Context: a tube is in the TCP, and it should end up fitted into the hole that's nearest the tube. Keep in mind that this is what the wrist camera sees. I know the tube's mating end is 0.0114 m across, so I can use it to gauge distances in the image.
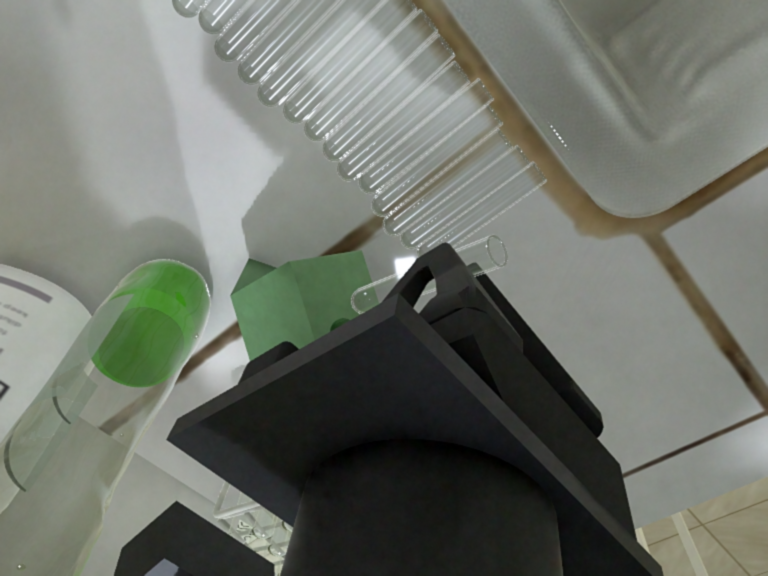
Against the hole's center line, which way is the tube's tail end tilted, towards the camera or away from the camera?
away
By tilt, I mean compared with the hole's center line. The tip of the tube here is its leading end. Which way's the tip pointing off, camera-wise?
Toward the camera.
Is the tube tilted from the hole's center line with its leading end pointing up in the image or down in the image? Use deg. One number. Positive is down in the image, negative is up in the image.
-1.4
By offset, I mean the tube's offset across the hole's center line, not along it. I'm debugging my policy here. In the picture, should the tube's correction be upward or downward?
Downward
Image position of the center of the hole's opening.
(346, 337)
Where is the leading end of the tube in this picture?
(355, 304)
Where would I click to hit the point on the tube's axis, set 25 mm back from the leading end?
(397, 288)
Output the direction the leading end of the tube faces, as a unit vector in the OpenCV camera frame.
[-0.69, 0.27, 0.67]
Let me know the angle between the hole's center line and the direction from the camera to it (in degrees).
40.0
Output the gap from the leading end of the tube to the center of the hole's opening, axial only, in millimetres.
10.5
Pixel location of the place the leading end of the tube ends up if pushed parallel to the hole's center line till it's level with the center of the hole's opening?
(340, 310)
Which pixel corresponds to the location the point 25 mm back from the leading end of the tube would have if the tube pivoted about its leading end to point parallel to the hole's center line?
(395, 287)
